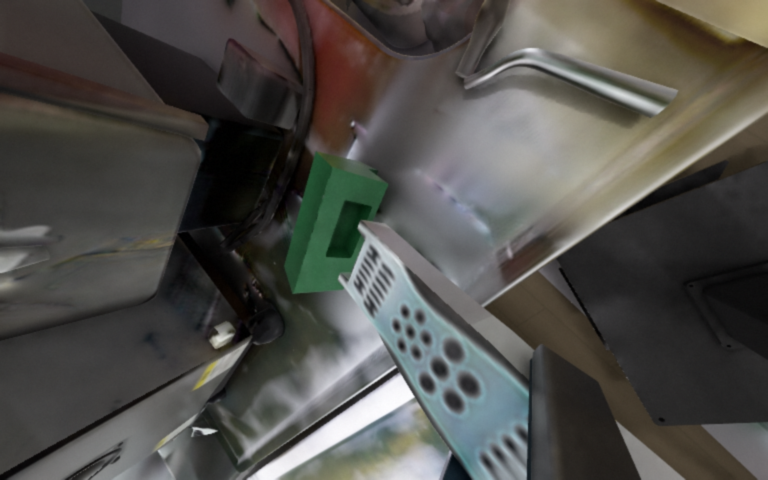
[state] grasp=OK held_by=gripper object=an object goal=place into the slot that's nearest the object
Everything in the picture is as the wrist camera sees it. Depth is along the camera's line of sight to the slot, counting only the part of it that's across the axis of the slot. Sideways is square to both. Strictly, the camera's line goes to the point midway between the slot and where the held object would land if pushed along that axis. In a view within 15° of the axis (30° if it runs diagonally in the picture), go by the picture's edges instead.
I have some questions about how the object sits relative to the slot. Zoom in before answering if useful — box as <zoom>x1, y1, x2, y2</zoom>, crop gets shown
<zoom>210, 20, 670, 480</zoom>
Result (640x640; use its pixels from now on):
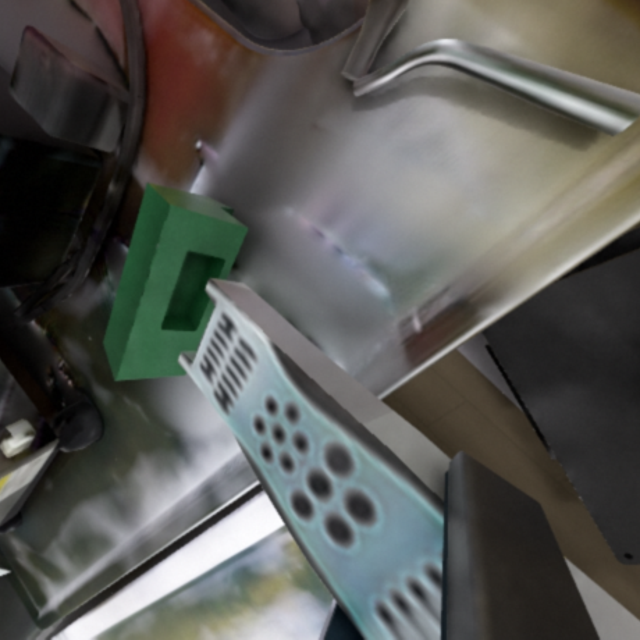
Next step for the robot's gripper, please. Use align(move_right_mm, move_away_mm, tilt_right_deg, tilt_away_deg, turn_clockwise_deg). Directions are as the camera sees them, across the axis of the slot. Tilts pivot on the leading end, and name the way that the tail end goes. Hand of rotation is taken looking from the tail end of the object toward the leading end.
align(1.4, -1.1, -4, -3, 0)
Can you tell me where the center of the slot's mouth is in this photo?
(192, 295)
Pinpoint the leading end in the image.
(209, 322)
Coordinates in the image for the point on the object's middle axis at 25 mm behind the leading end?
(233, 349)
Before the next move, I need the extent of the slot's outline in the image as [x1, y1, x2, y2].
[158, 250, 226, 331]
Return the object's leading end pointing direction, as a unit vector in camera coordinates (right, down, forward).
[-0.57, -0.53, 0.63]
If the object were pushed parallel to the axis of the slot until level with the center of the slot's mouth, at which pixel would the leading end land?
(191, 297)
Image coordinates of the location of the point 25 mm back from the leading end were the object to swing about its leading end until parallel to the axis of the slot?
(229, 350)
